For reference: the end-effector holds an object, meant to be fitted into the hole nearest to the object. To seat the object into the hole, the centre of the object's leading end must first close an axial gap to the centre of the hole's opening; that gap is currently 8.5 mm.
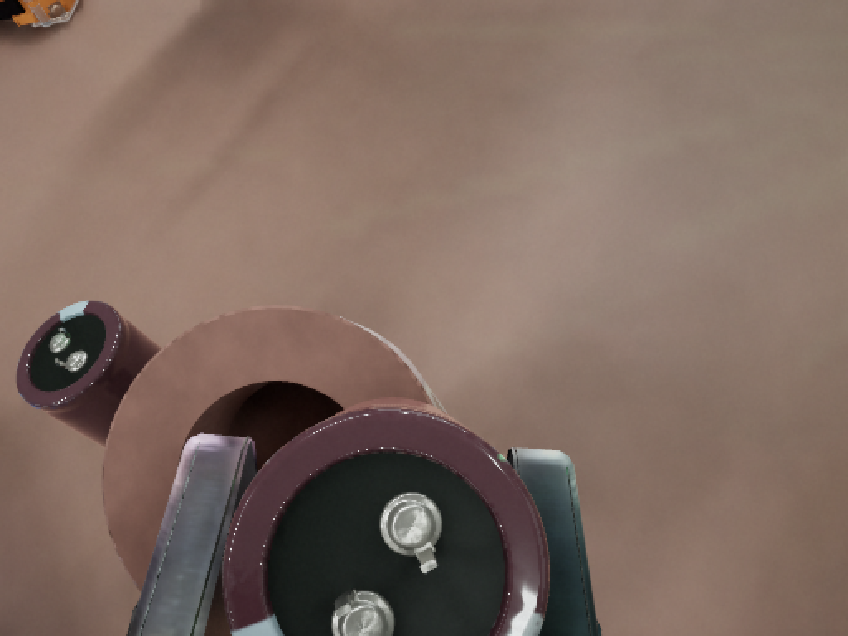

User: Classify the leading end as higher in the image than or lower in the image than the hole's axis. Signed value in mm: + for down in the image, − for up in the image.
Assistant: 1
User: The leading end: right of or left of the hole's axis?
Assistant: Right
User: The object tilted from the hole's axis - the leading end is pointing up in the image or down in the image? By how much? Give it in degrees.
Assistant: Down, 2 degrees
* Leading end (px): (392, 497)
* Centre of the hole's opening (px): (274, 479)
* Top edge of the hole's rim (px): (275, 380)
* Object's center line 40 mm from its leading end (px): (387, 561)
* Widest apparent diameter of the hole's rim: 198 px
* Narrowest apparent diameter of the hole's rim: 195 px
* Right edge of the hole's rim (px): (373, 479)
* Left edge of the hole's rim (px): (176, 479)
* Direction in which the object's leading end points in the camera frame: [-0.03, 0.08, 1.00]
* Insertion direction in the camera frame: [0.00, 0.04, 1.00]
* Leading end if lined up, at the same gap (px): (263, 489)
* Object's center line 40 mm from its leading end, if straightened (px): (375, 579)
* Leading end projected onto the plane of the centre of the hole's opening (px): (394, 487)
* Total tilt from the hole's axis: 3 degrees
